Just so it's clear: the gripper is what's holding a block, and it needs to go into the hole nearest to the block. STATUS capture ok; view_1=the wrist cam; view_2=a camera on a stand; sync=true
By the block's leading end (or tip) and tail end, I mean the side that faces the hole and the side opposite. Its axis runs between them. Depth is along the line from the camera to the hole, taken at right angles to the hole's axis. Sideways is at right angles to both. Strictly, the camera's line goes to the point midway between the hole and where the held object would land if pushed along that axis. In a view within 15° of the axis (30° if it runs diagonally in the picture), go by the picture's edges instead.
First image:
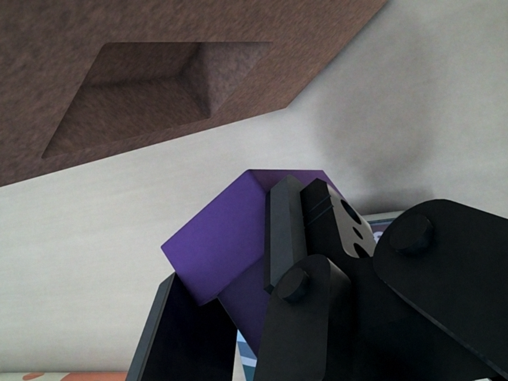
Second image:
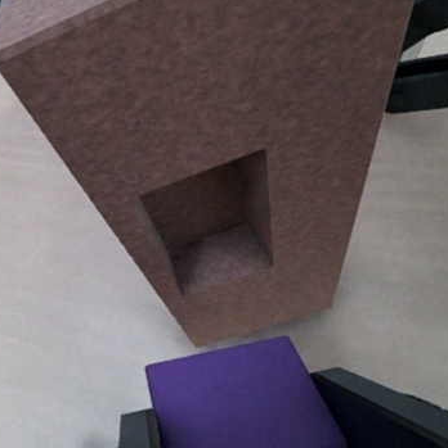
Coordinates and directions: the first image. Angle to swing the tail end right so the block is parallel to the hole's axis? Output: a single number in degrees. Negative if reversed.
3.2
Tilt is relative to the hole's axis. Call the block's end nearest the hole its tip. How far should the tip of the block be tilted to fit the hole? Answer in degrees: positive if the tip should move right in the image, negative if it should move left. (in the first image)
-3.2°
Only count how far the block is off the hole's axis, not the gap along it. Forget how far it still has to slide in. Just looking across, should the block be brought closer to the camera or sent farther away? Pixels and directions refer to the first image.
closer
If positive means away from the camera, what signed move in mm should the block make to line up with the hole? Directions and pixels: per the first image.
-27.6 mm
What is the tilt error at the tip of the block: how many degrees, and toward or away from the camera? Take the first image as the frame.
6.0° away from the camera
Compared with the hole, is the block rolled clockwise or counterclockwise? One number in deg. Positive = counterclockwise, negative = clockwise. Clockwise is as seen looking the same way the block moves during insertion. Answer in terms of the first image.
-13.5
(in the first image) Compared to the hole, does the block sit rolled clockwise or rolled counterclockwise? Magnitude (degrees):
13.5° clockwise
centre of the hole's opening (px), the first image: (174, 91)
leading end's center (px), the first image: (254, 202)
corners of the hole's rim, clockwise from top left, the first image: (104, 42), (274, 41), (211, 117), (39, 159)
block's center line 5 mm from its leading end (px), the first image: (263, 215)
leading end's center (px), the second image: (212, 400)
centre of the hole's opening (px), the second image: (214, 239)
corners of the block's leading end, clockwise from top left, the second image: (143, 364), (289, 333), (257, 424), (160, 445)
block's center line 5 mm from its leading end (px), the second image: (219, 424)
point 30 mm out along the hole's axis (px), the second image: (269, 357)
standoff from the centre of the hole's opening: 31.4 mm
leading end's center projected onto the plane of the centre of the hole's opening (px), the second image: (174, 286)
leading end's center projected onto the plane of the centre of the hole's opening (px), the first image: (191, 123)
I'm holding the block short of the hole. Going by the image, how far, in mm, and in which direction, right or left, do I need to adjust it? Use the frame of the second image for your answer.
16.7 mm, right
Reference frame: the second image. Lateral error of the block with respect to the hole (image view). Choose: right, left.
Left
